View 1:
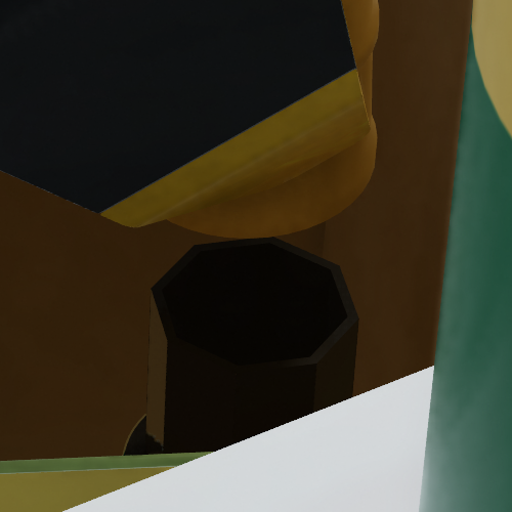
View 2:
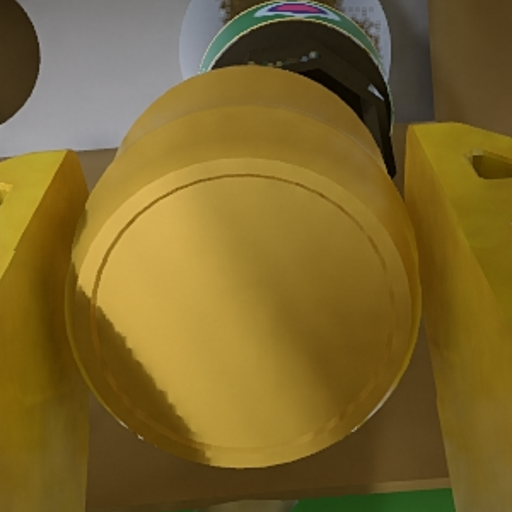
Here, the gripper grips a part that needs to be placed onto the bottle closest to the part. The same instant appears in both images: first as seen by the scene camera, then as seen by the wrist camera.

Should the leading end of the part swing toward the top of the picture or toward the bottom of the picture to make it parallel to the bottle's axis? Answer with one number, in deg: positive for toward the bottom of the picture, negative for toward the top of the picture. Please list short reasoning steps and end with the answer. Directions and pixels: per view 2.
Leading end at [250, 200]
30 mm back along its center line: [245, 301]
If it were straight, that would be at [242, 284]
The difference has a component of 17.4 px toward the bottom of the picture
At about 10.35 px/mm, that's 17.4 / 10.35 = 1.7 mm
Its rear end leans asin(1.7 / 30) = 3° that way, so its leading end points toward the top of the picture
=> 3

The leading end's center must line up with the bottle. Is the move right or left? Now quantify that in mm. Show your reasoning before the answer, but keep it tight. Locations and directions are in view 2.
Leading end at [250, 200], bottle at [300, 154]
Gap along the axis ≈ 20.3 mm
Pushed straight on, it lands at [253, 164]
Its miss has a component of 47.5 px left
Scale that way ≈ 6.95 px/mm
Offset = 47.5 / 6.95 = 6.8 mm
=> Right, 6.8 mm

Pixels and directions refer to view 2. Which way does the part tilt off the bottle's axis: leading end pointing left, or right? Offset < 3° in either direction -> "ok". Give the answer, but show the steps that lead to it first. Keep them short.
Leading end at [250, 200]
30 mm back along its center line: [245, 301]
If it were straight, that would be at [242, 284]
The difference has a component of 2.3 px right
At about 10.94 px/mm, that's 2.3 / 10.94 = 0.2 mm
Its rear end leans asin(0.2 / 30) = 0° that way
=> ok

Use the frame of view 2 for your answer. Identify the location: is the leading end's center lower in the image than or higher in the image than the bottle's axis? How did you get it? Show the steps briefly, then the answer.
Leading end at [250, 200], bottle at [300, 154]
Gap along the axis ≈ 20.3 mm
Pushed straight on, it lands at [253, 164]
Its miss has a component of 9.7 px toward the bottom of the picture
Scale that way ≈ 6.79 px/mm
Offset = 9.7 / 6.79 = 1.4 mm
=> Lower

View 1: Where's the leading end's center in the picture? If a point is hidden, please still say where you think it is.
[248, 155]

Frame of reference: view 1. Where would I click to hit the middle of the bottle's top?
[254, 303]

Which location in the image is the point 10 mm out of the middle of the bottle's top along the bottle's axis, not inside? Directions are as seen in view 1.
[258, 247]

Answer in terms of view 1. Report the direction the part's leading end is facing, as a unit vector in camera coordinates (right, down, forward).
[0.06, 0.74, 0.68]

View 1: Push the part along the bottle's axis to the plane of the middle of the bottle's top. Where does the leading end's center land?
[242, 269]
